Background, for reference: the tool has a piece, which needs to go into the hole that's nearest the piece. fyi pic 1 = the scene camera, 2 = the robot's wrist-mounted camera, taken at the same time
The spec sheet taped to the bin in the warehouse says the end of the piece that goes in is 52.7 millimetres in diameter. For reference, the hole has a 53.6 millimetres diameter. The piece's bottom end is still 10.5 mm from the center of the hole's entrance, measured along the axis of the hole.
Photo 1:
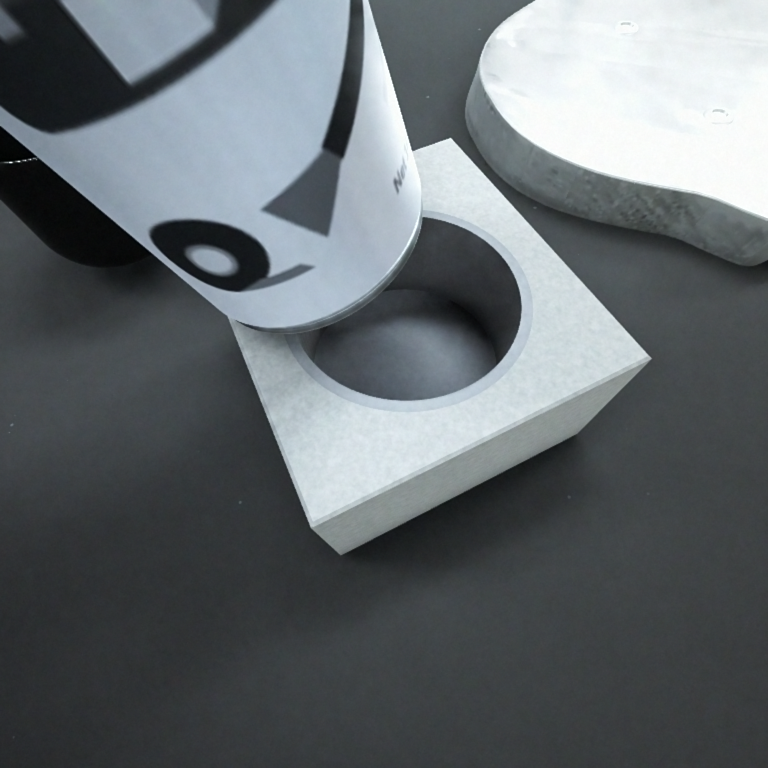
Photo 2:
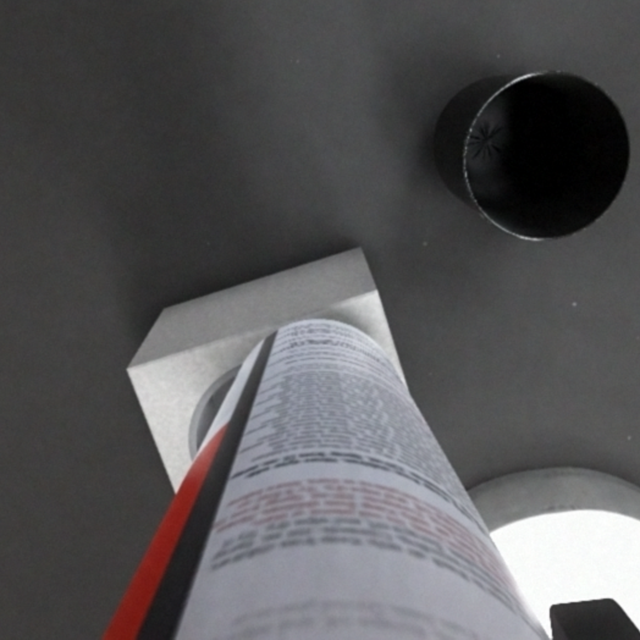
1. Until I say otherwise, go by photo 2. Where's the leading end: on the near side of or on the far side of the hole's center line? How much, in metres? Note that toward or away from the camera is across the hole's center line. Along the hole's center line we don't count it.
near side, 0.019 m
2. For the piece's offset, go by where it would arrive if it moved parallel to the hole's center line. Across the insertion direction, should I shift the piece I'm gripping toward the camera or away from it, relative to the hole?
I should shift it away from the camera.
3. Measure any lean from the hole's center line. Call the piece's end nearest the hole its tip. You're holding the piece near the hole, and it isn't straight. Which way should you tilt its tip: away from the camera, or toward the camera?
toward
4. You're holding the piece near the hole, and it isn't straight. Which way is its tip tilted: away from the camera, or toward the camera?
away
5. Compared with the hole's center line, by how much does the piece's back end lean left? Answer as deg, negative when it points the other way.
+2
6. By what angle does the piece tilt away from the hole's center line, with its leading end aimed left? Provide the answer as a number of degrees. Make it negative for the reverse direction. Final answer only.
-2
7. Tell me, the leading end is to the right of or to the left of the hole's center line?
right
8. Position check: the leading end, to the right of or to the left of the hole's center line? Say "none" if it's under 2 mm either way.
right
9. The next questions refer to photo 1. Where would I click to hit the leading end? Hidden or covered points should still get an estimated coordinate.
(311, 234)
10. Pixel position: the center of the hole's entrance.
(405, 297)
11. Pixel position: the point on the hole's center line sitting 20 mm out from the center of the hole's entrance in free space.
(406, 232)
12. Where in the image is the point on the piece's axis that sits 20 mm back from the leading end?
(263, 161)
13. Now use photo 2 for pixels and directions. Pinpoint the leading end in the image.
(317, 404)
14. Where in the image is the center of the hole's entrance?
(277, 439)
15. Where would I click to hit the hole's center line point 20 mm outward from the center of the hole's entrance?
(273, 486)
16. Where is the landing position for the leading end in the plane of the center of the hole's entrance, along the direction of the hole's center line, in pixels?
(316, 384)
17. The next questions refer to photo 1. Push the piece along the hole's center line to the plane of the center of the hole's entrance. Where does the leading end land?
(319, 266)
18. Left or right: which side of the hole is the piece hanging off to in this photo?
left
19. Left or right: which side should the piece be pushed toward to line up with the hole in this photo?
right
